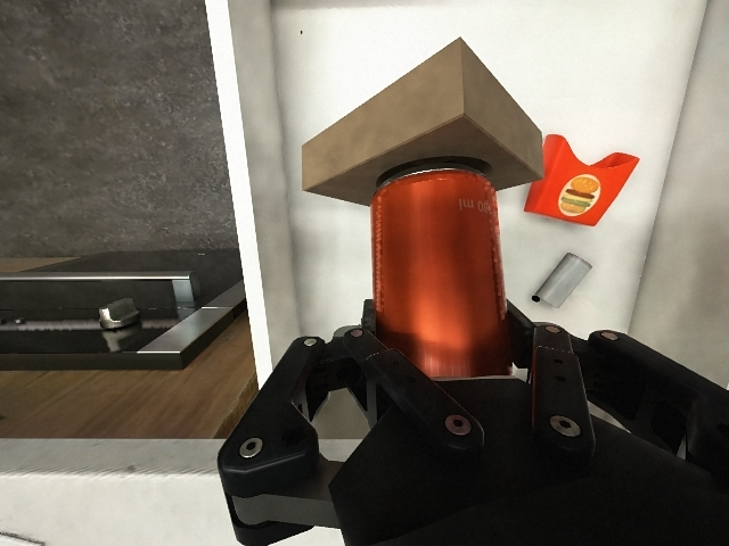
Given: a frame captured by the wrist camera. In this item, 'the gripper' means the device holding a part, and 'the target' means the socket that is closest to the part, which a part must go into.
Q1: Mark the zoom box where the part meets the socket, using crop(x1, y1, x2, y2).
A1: crop(300, 100, 630, 430)
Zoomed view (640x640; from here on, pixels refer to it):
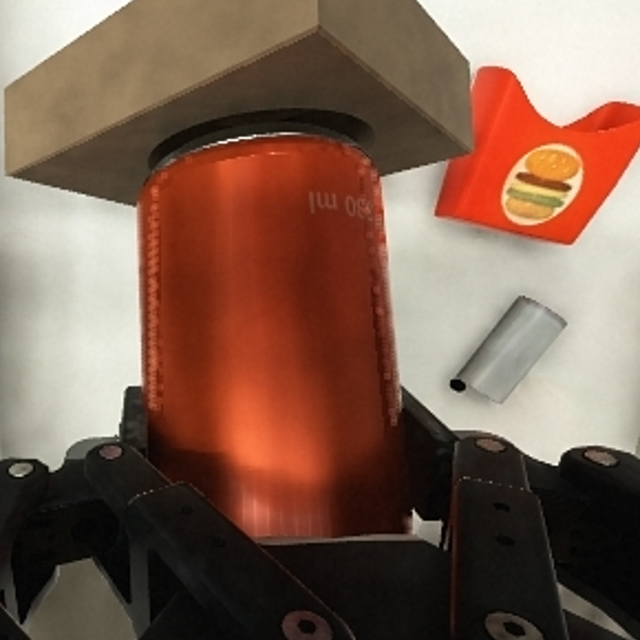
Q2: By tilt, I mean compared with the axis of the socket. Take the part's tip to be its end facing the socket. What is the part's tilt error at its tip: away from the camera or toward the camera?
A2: The tip is off by 5° away from the camera.
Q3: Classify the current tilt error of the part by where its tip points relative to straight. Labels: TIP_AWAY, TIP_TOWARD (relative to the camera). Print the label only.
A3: TIP_AWAY
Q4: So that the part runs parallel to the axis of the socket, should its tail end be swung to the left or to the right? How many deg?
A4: Left, 1°
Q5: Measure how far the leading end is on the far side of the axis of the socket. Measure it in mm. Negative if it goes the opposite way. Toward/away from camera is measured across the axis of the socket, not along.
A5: -12.1
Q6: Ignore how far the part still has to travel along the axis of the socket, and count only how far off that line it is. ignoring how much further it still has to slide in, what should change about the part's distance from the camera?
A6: make it farther
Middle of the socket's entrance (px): (256, 157)
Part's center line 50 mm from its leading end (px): (262, 341)
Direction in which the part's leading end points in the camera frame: [-0.03, -0.99, 0.14]
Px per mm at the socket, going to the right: 3.4
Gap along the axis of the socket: 6.9 mm
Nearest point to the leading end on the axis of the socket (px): (257, 179)
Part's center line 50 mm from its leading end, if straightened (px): (258, 342)
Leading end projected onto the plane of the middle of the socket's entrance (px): (249, 143)
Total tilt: 5°
